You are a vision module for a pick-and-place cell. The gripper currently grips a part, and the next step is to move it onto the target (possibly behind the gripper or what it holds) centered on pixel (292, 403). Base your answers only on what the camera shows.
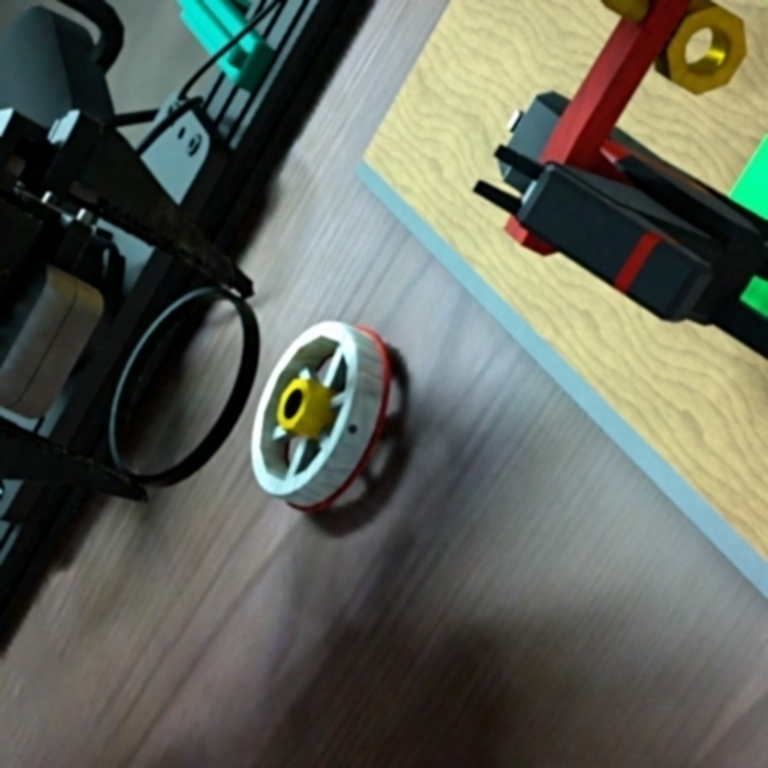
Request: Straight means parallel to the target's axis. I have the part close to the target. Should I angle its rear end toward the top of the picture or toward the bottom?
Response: Bottom

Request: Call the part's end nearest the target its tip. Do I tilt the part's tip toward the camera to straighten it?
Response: Yes.

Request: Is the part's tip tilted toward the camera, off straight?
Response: No.

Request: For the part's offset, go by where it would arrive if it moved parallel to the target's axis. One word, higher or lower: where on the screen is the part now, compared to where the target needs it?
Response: lower

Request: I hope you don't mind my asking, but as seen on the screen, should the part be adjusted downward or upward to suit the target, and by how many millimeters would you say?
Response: Upward, 8.2 mm

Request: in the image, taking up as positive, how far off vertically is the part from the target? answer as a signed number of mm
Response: -8.2 mm

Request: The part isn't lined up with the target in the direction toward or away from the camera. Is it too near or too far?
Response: Too near

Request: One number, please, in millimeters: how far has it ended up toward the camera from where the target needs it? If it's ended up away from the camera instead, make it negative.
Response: +1.6 mm

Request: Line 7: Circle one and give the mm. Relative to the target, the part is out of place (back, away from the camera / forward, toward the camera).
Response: Forward, toward the camera, 1.6 mm
